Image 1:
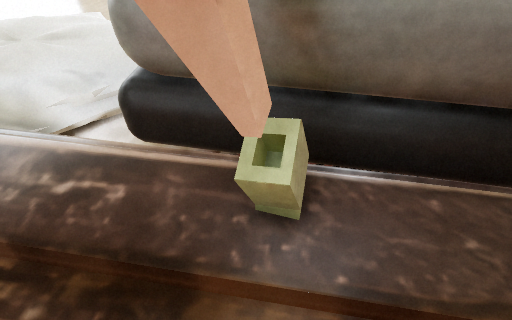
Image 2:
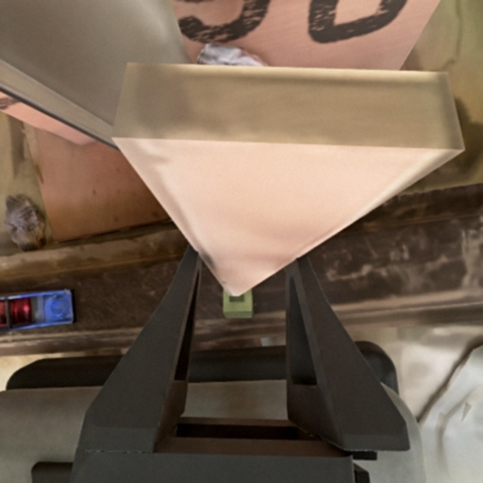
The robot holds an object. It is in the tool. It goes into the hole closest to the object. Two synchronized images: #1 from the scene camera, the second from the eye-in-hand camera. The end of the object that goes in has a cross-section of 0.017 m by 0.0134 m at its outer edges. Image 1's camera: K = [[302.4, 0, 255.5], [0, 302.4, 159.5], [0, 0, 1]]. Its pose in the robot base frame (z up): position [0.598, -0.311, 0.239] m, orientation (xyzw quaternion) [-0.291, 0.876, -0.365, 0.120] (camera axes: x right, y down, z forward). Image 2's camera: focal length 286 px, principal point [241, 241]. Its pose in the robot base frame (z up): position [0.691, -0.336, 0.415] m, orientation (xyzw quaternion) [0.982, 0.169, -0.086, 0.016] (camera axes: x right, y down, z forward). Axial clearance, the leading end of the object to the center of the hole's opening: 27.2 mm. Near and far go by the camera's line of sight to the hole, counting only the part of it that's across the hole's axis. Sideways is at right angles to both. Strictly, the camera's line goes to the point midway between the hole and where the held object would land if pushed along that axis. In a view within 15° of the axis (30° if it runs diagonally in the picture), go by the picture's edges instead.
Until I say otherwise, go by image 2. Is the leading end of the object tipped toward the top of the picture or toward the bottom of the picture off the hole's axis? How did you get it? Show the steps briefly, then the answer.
Leading end at [234, 286]
50 mm back along its center line: [237, 275]
If it were straight, that would be at [231, 270]
The difference has a component of 5.8 px toward the bottom of the picture
At about 1.32 px/mm, that's 5.8 / 1.32 = 4.4 mm
Its rear end leans asin(4.4 / 50) = 5° that way, so its leading end points toward the top of the picture
Final answer: up

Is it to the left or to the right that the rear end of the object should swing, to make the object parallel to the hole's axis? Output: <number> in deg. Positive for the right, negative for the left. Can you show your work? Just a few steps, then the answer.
Leading end at [234, 286]
50 mm back along its center line: [237, 275]
If it were straight, that would be at [231, 270]
The difference has a component of 5.6 px to the right
At about 1.36 px/mm, that's 5.6 / 1.36 = 4.1 mm
Its rear end leans asin(4.1 / 50) = 5° that way, so its leading end points to the left
Final answer: -5

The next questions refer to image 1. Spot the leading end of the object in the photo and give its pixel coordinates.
[257, 120]

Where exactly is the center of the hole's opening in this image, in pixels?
[269, 149]

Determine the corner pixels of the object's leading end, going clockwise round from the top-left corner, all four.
[253, 103], [272, 104], [261, 137], [241, 136]

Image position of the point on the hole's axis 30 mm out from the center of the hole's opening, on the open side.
[253, 116]

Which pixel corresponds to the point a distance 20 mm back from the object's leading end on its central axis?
[240, 86]

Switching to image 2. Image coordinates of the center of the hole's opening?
[236, 292]

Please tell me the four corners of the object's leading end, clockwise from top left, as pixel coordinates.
[230, 276], [239, 277], [238, 296], [229, 295]

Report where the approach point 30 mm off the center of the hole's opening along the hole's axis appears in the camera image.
[235, 285]

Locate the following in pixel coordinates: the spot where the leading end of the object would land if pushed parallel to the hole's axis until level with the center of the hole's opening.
[235, 293]

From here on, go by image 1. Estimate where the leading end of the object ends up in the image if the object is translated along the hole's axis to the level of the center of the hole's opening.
[270, 149]

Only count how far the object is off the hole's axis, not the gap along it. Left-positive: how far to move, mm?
0.8 mm
